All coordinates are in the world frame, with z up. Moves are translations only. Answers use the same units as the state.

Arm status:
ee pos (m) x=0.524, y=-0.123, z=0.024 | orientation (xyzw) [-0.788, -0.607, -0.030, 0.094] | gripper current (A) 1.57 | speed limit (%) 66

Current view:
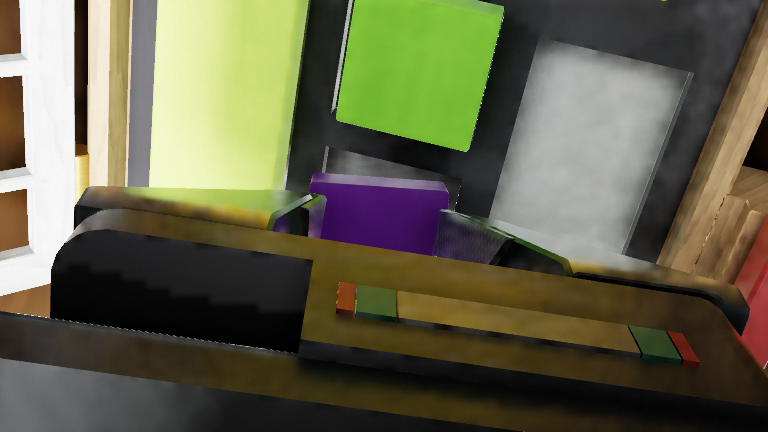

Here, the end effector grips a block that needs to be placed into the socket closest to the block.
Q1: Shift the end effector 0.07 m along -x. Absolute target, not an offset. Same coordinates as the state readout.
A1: x=0.454, y=-0.123, z=0.024

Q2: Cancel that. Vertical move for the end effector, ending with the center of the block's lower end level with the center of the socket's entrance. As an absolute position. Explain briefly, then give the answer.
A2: Now at x=0.524, y=-0.123, z=0.024
Move by x=0.000, y=0.000, z=-0.009
x: 0.524 + 0.000 = 0.524
y: -0.123 + 0.000 = -0.123
z: 0.024 - 0.009 = 0.015
So: x=0.524, y=-0.123, z=0.015

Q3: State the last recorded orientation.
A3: [-0.788, -0.607, -0.030, 0.094]
